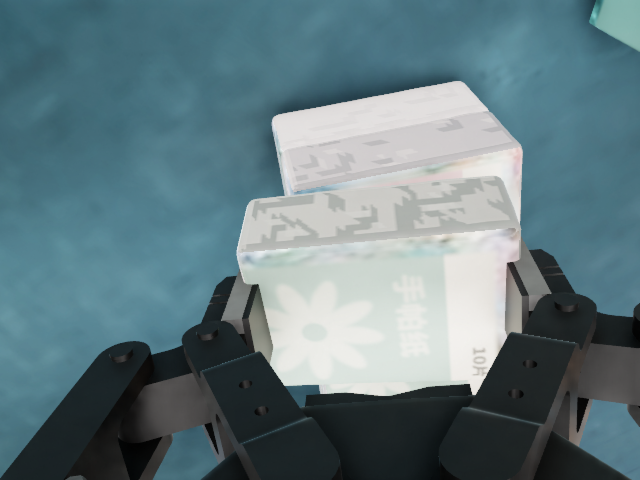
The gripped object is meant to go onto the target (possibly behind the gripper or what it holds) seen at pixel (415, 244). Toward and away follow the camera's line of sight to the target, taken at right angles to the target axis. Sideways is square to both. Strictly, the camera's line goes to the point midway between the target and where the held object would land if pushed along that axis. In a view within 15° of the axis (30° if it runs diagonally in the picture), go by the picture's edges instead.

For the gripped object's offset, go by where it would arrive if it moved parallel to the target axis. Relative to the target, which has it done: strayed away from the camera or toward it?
toward
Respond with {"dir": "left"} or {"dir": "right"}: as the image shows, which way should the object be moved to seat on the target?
{"dir": "right"}
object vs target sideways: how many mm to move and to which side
11.4 mm, right
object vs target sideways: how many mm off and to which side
11.4 mm, left
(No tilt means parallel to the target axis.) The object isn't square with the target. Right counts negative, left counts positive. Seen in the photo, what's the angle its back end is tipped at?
10°
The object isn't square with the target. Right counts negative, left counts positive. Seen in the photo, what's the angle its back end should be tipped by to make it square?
-10°
